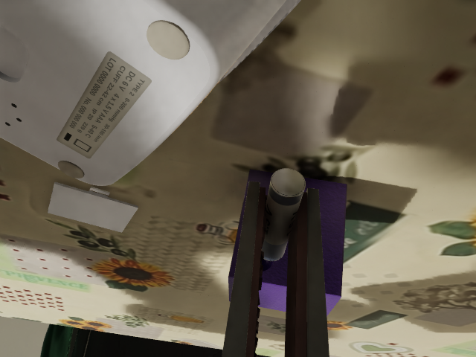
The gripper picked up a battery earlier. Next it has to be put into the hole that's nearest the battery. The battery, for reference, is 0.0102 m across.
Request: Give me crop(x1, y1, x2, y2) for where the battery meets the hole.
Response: crop(190, 160, 370, 340)
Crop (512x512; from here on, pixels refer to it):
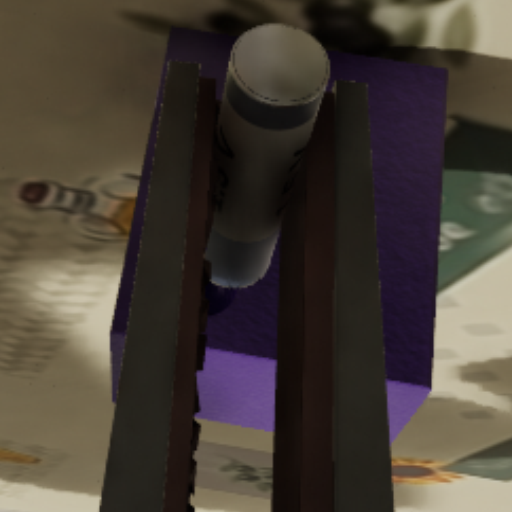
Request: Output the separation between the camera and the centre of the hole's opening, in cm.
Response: 19.2 cm
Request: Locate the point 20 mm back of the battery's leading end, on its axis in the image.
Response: (250, 180)
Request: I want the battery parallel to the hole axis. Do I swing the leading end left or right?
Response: right
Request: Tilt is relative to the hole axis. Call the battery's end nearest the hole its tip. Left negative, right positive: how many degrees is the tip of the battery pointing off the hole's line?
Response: -2°
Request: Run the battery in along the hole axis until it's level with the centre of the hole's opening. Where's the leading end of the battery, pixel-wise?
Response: (215, 333)
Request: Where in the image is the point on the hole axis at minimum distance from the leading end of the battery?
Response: (214, 200)
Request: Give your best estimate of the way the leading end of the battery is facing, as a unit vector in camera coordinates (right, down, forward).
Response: [-0.05, 0.59, 0.81]
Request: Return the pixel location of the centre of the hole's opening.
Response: (202, 282)
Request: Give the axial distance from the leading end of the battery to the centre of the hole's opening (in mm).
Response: 30
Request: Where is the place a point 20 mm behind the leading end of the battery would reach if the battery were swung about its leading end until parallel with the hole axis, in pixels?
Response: (242, 192)
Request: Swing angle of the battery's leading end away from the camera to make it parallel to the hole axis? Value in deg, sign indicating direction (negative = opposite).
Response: 5
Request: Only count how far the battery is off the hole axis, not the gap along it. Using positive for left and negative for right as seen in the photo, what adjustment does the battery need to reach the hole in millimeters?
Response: +3 mm
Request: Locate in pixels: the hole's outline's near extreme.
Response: (197, 315)
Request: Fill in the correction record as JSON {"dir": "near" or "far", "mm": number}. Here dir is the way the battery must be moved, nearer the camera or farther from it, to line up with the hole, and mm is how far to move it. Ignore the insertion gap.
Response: {"dir": "far", "mm": 8}
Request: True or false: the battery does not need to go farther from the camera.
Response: False
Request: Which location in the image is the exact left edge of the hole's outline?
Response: (168, 276)
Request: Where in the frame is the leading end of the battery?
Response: (230, 257)
